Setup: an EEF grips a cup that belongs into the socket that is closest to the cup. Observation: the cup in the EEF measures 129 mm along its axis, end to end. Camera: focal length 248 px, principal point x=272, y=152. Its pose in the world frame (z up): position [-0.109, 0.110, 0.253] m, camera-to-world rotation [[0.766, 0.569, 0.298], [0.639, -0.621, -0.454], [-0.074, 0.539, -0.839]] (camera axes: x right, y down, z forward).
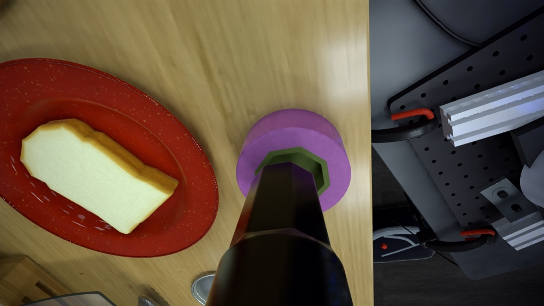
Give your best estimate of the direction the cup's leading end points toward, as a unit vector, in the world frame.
[0.00, -0.01, -1.00]
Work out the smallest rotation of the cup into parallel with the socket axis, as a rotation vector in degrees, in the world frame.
[0, 0, 0]
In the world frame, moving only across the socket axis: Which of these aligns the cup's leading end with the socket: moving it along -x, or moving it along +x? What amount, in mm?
10.0 mm +x
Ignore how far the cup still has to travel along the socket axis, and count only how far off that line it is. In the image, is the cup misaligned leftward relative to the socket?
Yes
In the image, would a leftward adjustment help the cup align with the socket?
No
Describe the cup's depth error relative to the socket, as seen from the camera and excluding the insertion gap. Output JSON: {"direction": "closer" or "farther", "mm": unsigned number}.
{"direction": "closer", "mm": 7.2}
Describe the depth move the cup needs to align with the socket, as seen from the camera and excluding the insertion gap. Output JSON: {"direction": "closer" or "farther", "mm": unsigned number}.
{"direction": "farther", "mm": 7.2}
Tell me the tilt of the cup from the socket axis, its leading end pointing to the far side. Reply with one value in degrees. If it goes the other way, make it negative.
0
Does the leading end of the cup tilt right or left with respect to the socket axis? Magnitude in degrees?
0°
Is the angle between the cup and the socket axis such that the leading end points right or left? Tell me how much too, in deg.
0°
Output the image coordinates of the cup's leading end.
x=283, y=187
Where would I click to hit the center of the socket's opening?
x=292, y=178
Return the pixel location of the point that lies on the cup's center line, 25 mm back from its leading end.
x=283, y=209
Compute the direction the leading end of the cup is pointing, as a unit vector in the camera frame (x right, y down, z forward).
[0.07, -0.54, 0.84]
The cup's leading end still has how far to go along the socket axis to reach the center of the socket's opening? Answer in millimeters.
20.6 mm
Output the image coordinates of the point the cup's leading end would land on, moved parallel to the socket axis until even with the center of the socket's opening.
x=284, y=172
